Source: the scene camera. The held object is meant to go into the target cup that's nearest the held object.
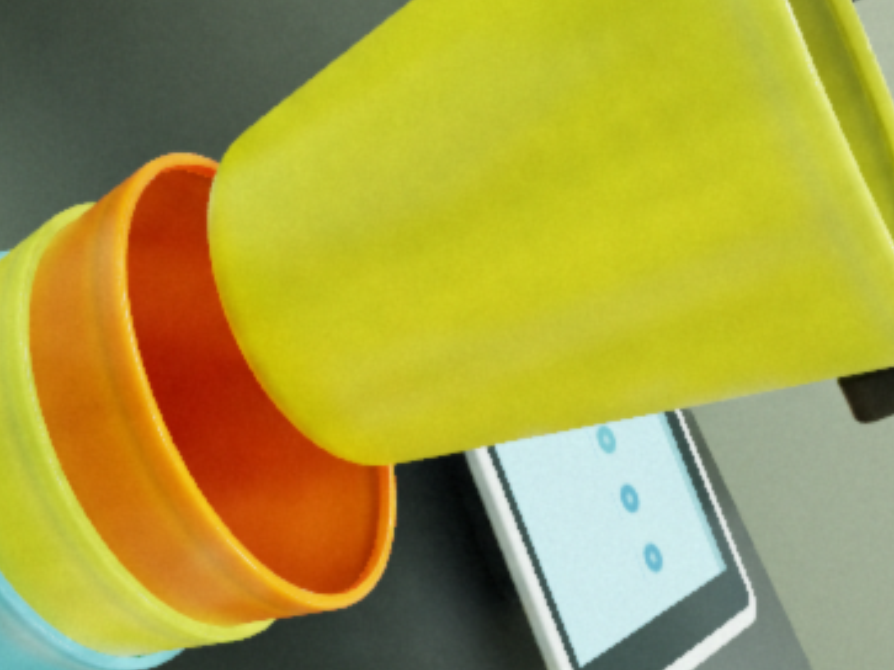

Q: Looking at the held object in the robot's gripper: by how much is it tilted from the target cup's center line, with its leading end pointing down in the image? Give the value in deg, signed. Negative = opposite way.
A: -0.3
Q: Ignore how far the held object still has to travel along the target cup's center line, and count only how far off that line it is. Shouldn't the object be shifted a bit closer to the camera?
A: Yes
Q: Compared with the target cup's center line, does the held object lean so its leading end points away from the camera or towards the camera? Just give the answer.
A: away
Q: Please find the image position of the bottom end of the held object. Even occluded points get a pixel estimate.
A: x=303, y=306
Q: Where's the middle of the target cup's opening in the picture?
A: x=273, y=374
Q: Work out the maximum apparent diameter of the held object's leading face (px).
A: 325 px
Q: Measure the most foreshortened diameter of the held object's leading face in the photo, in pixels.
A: 153 px
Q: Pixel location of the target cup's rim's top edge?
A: x=180, y=163
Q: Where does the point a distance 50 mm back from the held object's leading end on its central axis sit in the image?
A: x=595, y=174
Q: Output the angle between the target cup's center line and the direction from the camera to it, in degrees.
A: 63.7 degrees
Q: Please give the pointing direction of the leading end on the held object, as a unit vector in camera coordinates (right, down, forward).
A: [-0.76, 0.31, 0.57]
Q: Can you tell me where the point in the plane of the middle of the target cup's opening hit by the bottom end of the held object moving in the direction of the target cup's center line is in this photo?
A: x=264, y=324
